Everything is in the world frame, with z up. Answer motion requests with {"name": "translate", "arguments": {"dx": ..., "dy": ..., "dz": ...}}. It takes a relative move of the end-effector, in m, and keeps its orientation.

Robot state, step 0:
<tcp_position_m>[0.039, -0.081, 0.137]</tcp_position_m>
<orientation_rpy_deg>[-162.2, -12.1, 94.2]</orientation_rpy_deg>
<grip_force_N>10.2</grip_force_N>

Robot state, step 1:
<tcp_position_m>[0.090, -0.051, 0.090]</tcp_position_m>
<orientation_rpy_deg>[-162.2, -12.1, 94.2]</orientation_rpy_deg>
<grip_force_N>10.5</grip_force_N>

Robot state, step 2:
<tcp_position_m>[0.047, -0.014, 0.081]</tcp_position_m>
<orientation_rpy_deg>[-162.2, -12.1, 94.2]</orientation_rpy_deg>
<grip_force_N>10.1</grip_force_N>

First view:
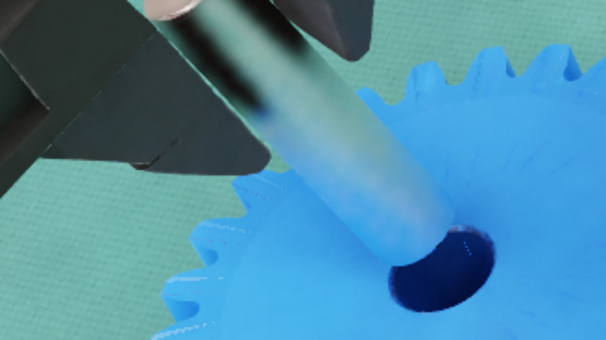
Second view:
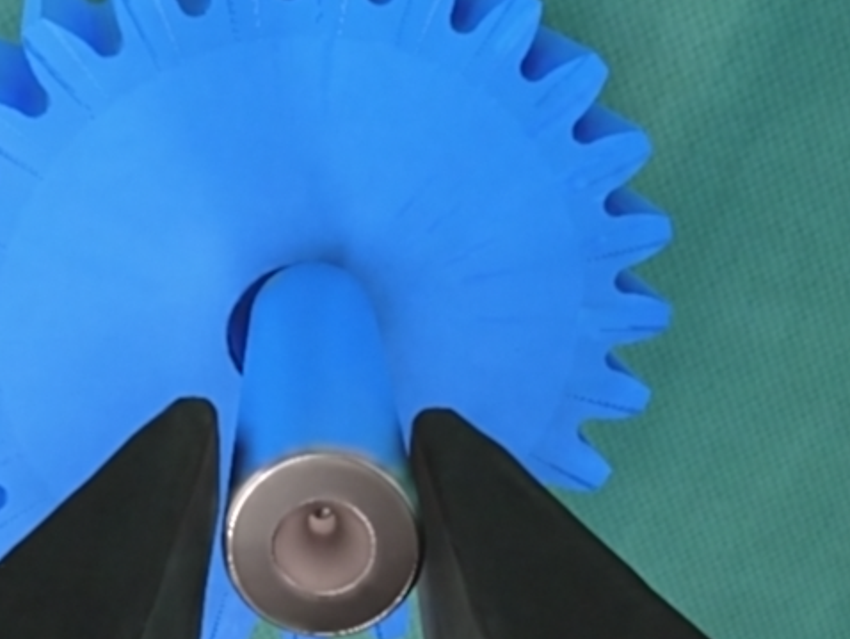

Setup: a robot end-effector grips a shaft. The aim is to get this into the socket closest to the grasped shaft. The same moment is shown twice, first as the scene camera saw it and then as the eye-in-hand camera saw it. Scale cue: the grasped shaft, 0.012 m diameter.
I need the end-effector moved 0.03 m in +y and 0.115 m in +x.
{"name": "translate", "arguments": {"dx": 0.115, "dy": 0.030, "dz": 0.000}}
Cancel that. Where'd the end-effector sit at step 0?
[0.039, -0.081, 0.137]
